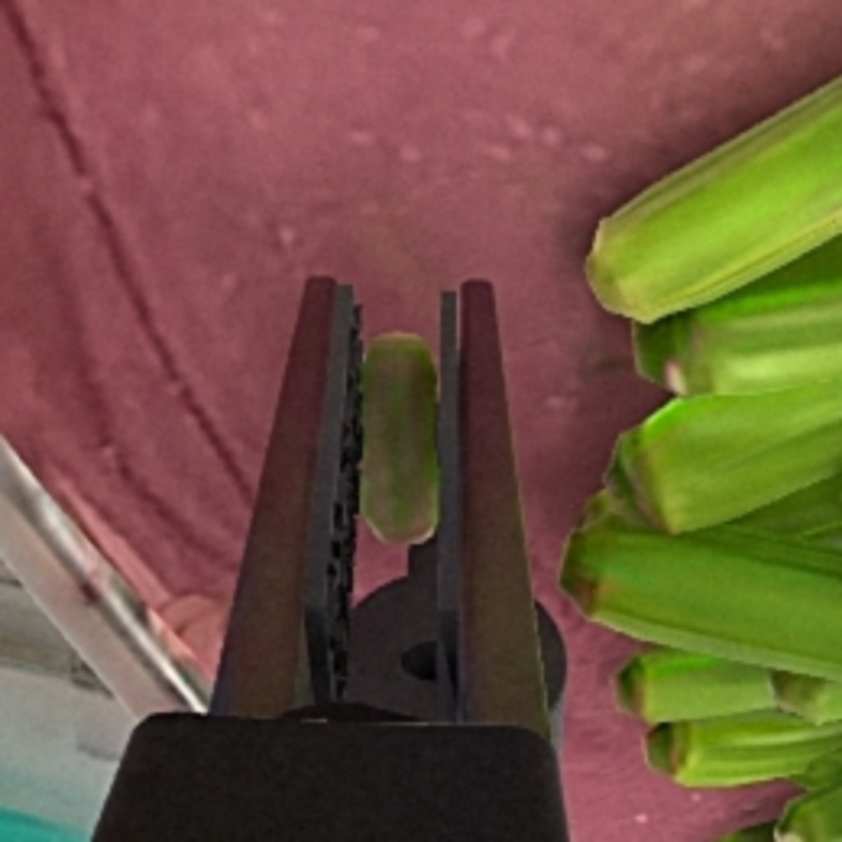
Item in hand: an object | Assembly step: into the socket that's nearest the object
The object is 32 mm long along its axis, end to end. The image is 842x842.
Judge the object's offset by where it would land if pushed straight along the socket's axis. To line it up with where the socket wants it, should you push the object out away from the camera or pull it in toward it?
Pull in
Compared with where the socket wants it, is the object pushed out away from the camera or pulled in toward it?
Pushed out
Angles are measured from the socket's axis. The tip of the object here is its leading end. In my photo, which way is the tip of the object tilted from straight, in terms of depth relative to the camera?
Toward the camera
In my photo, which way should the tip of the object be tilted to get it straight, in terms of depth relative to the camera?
Away from the camera
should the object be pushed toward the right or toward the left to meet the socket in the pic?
toward the right
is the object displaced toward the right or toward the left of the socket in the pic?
toward the left
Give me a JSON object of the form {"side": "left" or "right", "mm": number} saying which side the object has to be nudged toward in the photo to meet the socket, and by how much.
{"side": "right", "mm": 4.5}
